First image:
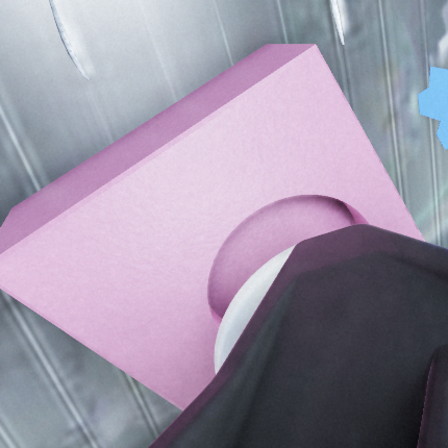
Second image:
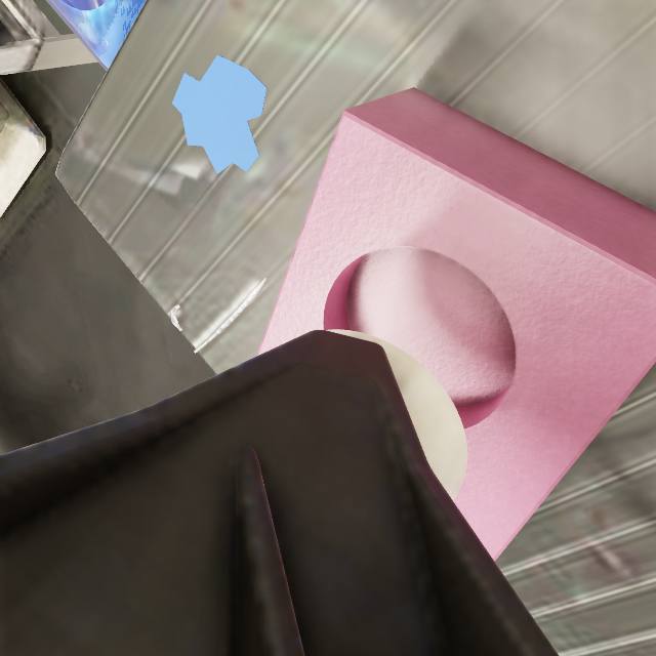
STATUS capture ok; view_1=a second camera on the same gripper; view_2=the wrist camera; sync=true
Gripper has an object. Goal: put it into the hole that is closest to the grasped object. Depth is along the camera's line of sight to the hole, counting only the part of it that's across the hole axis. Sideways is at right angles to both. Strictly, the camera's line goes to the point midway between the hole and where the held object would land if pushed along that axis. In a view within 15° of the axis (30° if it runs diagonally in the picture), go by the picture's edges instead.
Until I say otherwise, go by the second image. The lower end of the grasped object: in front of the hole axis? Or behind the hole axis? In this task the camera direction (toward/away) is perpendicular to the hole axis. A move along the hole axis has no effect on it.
Behind
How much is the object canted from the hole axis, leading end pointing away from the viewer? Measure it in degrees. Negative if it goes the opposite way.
0
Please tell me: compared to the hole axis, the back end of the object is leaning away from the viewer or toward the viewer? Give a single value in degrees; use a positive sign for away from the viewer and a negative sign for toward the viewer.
0
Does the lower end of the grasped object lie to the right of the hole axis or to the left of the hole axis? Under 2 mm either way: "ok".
Right
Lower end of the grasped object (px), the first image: (329, 333)
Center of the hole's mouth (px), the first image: (302, 279)
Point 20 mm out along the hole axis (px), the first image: (336, 320)
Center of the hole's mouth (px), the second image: (413, 344)
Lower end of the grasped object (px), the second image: (359, 430)
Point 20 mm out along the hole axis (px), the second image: (373, 388)
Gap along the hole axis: 27 mm
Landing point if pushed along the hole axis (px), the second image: (414, 365)
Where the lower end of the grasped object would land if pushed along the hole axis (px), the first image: (284, 274)
